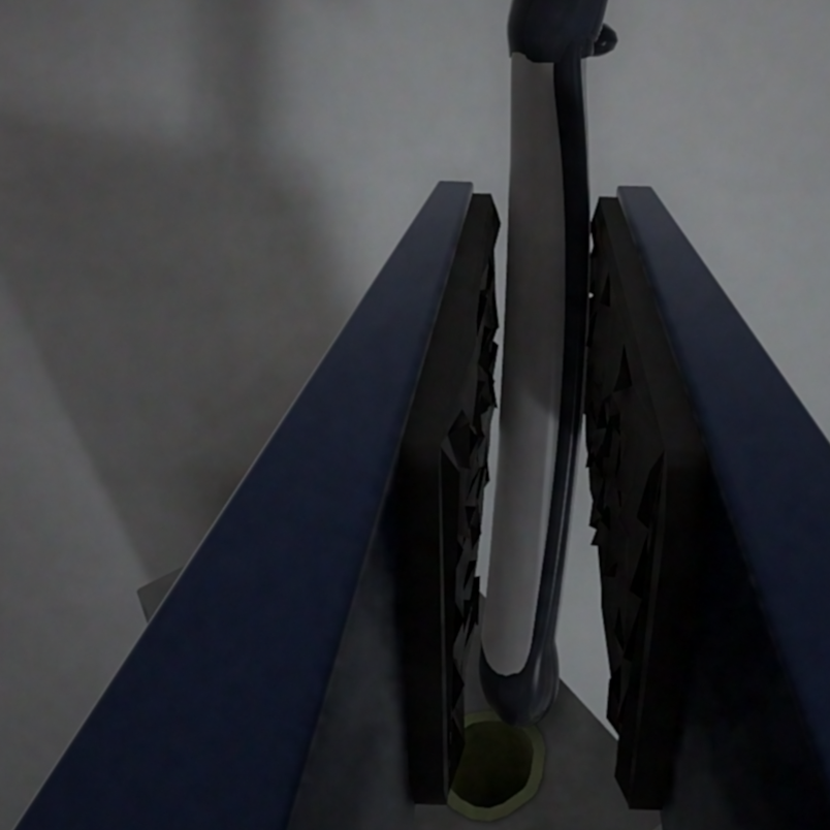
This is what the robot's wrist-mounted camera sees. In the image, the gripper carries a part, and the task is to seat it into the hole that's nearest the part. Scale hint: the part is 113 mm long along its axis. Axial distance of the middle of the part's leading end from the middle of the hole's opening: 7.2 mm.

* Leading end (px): [516, 703]
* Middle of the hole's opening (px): [488, 761]
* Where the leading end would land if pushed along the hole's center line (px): [526, 739]
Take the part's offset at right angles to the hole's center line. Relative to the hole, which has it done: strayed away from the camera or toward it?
away
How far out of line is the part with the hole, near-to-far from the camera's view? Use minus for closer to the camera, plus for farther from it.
+1.2 mm
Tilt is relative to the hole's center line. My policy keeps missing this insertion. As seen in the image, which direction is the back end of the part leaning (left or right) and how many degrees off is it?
Right, 13 degrees
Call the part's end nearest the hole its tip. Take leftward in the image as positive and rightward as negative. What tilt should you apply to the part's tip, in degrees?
-13°
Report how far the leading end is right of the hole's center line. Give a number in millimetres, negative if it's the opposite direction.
5.6
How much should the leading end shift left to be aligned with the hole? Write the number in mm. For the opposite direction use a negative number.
5.6
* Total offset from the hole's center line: 5.7 mm
